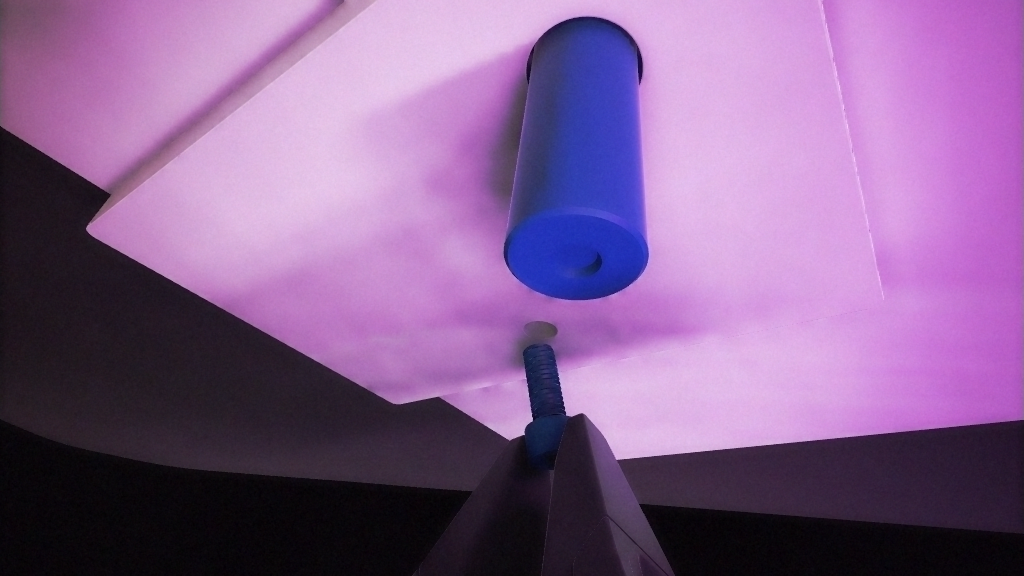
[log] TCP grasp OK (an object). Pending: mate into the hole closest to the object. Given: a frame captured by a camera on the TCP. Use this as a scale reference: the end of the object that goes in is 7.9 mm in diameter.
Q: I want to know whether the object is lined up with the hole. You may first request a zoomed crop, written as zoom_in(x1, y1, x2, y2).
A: zoom_in(420, 290, 620, 490)
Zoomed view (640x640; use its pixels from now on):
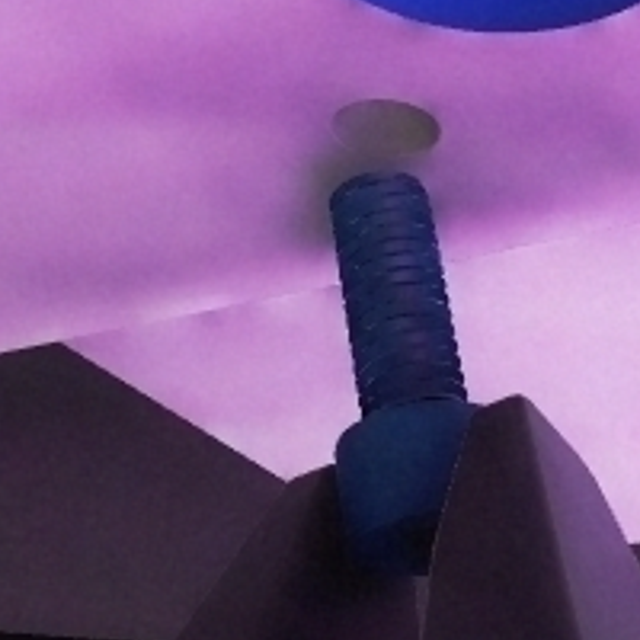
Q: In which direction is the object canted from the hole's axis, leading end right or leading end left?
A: left
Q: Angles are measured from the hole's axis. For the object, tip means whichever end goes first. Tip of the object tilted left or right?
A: Left
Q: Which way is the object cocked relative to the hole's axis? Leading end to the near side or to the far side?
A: far side
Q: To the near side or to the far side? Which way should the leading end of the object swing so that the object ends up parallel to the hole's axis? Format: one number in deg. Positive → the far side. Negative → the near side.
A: -3
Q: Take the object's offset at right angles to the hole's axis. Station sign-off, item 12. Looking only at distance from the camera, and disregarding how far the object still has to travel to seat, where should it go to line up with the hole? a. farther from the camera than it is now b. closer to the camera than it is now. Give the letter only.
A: a
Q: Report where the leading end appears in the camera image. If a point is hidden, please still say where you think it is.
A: [378, 197]
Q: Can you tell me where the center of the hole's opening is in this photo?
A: [385, 130]
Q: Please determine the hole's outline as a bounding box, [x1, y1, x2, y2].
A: [331, 101, 439, 157]
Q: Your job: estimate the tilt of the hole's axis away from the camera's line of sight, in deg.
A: 59°
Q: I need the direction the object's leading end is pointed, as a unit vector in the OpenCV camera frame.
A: [-0.12, -0.78, 0.62]
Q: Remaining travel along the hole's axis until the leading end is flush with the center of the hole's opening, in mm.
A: 7.2 mm
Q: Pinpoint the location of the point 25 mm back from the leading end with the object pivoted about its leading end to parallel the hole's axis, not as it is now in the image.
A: [350, 511]
